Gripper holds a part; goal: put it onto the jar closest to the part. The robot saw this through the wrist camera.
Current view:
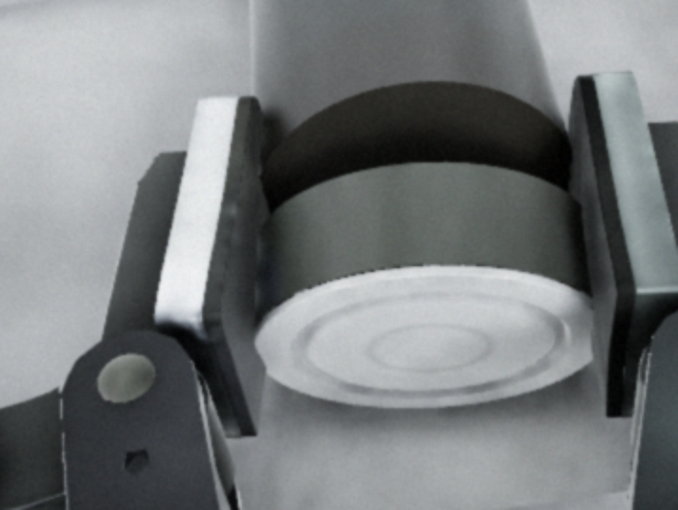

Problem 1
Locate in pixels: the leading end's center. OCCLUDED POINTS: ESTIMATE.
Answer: [424, 251]
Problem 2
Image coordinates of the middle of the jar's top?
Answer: [416, 203]
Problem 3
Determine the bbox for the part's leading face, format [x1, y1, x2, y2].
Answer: [257, 162, 592, 318]
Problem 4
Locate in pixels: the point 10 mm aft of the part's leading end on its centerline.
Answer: [429, 327]
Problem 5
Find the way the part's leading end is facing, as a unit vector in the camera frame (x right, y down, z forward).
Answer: [-0.04, -0.88, 0.46]
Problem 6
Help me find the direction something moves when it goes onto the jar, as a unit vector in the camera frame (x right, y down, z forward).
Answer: [-0.11, -0.77, 0.63]
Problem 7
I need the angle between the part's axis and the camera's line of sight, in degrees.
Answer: 63 deg
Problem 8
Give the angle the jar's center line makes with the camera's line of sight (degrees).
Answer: 49 deg
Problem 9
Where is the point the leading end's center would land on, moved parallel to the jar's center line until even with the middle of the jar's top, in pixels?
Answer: [417, 207]
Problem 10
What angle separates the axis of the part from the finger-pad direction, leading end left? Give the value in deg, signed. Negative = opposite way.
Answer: 1
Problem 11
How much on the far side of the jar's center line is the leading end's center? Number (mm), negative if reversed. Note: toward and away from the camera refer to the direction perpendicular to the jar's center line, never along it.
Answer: 0.7
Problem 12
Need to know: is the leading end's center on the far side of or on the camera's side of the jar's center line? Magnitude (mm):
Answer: far side, 0.7 mm
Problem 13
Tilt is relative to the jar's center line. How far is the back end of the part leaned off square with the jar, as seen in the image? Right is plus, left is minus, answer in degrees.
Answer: -5°
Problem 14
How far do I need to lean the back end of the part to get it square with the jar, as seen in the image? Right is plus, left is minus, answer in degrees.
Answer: 5°
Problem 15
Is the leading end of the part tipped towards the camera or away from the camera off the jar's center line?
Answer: towards
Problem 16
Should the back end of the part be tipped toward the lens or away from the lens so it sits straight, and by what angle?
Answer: Toward the lens, 11°
